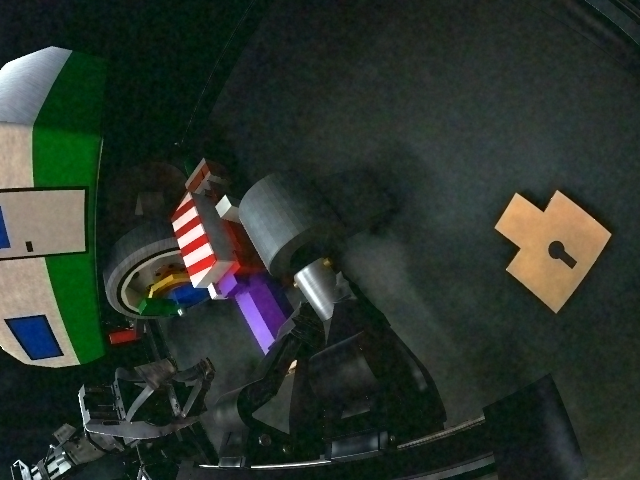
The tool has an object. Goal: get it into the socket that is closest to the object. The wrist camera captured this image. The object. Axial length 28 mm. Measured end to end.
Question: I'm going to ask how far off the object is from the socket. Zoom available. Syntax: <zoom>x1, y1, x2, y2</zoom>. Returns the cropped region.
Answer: <zoom>230, 200, 360, 330</zoom>
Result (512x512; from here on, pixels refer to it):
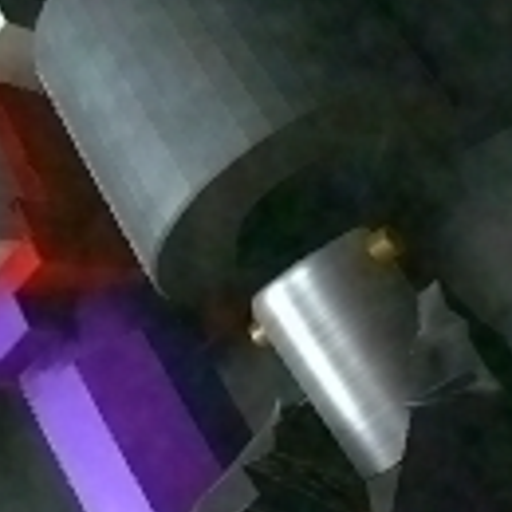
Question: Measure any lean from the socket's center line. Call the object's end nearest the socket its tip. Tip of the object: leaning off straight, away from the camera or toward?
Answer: Toward
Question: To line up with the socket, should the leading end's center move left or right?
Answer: Right
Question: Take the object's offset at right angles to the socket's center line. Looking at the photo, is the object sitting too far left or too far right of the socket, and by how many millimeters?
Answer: Too far left, 5 mm
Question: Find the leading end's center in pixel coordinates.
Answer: (308, 264)
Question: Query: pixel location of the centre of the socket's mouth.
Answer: (309, 203)
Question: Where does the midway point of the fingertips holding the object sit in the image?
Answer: (399, 368)
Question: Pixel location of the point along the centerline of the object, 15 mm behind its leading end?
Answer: (370, 358)
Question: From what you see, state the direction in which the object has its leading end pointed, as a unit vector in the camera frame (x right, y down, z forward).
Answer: [-0.55, -0.82, 0.16]
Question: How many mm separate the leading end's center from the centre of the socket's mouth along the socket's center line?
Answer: 6 mm
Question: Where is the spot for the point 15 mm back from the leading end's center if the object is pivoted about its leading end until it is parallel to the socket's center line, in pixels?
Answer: (367, 355)
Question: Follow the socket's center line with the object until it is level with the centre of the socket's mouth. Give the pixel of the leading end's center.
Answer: (284, 227)
